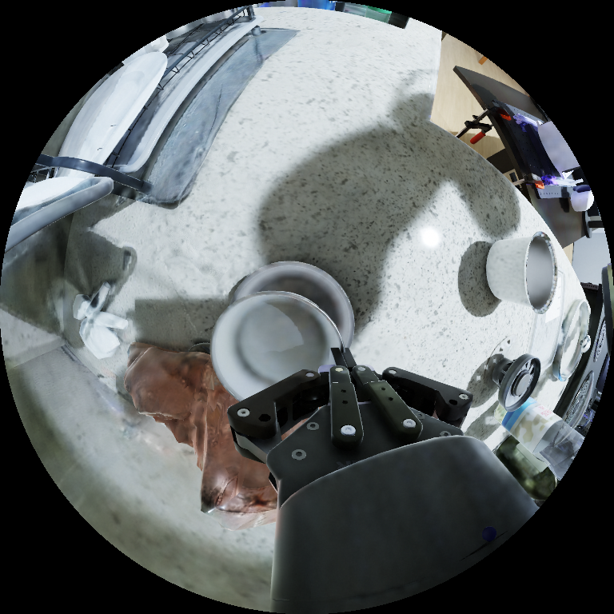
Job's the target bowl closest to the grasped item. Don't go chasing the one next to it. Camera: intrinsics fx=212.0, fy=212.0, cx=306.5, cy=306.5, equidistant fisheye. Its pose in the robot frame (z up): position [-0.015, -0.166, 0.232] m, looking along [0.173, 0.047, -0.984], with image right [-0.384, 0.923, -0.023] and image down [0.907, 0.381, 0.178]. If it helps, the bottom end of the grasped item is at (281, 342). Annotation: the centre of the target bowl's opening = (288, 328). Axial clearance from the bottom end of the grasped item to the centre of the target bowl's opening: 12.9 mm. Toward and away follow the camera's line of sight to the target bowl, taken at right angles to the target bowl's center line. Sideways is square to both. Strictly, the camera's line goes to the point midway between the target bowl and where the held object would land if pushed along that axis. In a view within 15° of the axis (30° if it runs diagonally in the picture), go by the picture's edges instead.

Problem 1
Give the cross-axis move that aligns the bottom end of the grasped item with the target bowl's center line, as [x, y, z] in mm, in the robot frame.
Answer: [-12.3, 1.0, 0.0]

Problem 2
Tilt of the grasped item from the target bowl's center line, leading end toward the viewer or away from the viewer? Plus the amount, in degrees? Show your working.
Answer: Leading end at (281, 342)
30 mm back along its center line: (276, 355)
If it were straight, that would be at (277, 354)
The difference has a component of 0.9 px away from the viewer
At about 1.07 px/mm, that's 0.9 / 1.07 = 0.8 mm
Its rear end leans asin(0.8 / 30) = 2° that way, so its leading end points toward the viewer
Answer: Toward, 2 degrees

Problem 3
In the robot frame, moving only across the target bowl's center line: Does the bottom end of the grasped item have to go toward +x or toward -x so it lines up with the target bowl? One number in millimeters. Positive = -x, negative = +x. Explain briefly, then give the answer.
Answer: Move to the right ≈ 1.1 mm, along [-0.01, 1.00, 0.00]
Move away from the viewer ≈ -12.3 mm, along [1.00, 0.01, 0.00]
x: 1.1 × -0.01 + -12.3 × 1.0 = -12.3 mm
Answer: 12.3

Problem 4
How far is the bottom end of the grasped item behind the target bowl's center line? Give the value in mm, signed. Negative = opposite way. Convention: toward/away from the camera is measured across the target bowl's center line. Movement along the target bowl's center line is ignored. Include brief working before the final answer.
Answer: Leading end at (281, 342), target bowl at (288, 328)
Gap along the axis ≈ 12.9 mm
Pushed straight in, it lands at (283, 338)
Its miss has a component of 11.4 px away from the viewer
Scale that way ≈ 0.93 px/mm
Offset = 11.4 / 0.93 = 12.3 mm
Answer: 12.3
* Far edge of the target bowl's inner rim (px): (269, 378)
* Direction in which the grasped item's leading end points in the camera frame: [0.03, -0.20, 0.98]
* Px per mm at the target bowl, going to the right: 1.0
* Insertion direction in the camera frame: [0.02, -0.18, 0.98]
